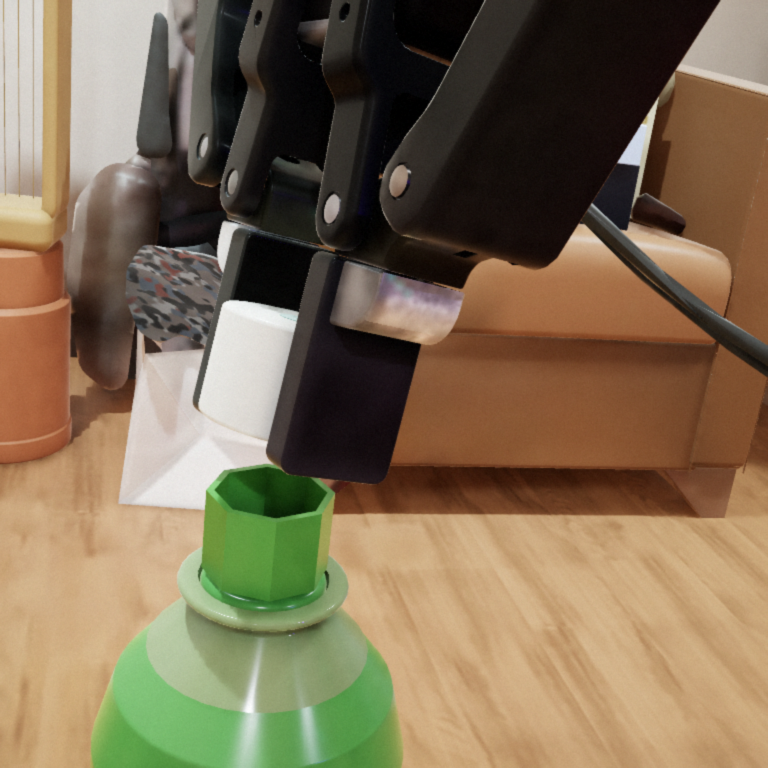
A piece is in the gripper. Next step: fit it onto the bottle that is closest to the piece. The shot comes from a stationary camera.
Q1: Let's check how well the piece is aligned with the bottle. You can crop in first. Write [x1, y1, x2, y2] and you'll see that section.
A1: [200, 350, 430, 580]
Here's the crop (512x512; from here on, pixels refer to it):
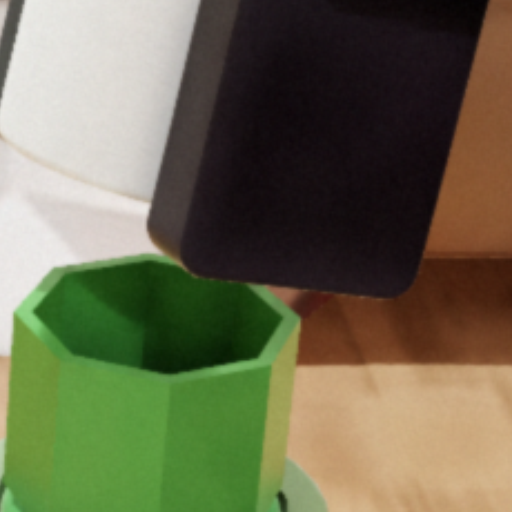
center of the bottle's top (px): (159, 314)
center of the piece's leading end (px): (169, 170)
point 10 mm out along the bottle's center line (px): (168, 209)
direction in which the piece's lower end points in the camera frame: [-0.26, 0.96, 0.14]
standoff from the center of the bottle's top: 13.8 mm
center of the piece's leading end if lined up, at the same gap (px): (171, 168)
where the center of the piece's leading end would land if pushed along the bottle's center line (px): (157, 317)
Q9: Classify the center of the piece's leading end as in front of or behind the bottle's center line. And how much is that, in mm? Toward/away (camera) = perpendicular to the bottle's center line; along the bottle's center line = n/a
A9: in front, 0.6 mm
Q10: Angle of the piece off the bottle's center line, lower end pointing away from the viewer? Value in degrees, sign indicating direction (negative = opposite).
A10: -11
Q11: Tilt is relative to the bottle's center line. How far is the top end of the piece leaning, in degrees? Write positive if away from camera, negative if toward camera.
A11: +11°
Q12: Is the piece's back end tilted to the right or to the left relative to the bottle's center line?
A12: right
